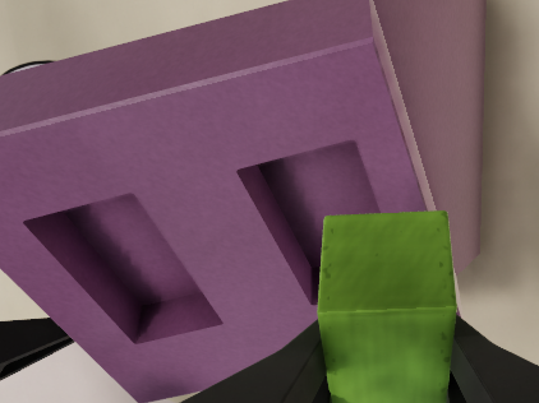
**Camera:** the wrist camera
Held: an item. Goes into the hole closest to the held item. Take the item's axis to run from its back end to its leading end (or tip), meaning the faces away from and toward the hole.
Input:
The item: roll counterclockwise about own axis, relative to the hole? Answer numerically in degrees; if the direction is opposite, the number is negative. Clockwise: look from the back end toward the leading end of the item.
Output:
-13
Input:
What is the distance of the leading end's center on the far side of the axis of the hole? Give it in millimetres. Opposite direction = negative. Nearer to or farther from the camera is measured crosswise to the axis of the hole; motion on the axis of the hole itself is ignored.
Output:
-14.6
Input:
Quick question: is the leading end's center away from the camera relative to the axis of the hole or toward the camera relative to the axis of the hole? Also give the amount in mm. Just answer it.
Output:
toward, 14.6 mm
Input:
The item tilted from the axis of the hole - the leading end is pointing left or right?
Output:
right
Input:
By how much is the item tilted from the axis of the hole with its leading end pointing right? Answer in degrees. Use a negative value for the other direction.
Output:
4
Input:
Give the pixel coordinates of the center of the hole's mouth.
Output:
(330, 231)
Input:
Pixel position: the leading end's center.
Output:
(388, 291)
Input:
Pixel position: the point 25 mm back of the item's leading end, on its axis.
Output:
(389, 377)
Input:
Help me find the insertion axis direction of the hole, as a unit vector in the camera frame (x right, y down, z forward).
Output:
[-0.09, -0.70, 0.71]
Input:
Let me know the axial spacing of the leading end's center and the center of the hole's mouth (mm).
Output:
35.2 mm
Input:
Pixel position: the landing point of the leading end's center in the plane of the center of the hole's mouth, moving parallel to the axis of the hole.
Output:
(379, 195)
